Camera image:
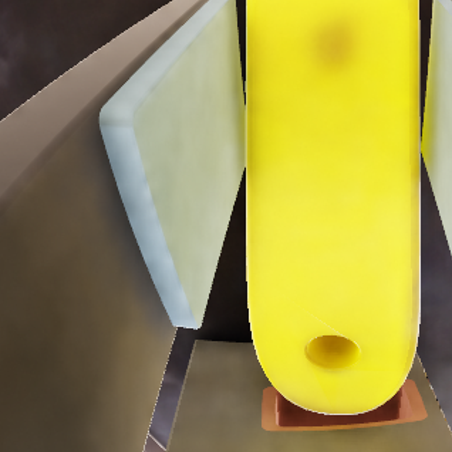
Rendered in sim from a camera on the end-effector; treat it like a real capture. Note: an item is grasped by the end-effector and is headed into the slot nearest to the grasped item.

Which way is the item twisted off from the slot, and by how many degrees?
Clockwise, 10.4°
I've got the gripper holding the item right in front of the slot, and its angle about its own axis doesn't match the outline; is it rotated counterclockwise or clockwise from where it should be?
It's rotated 10.4° clockwise from where it should be.
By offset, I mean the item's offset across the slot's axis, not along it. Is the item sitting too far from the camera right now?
No
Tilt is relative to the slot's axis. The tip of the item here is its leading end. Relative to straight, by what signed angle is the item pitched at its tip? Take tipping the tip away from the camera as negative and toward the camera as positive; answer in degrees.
-6.8°
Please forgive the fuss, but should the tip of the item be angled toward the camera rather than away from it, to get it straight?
Yes
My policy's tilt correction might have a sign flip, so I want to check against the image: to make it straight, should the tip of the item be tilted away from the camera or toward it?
The tip should be tilted toward the camera.
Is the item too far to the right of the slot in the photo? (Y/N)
N
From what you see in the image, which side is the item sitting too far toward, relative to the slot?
The left
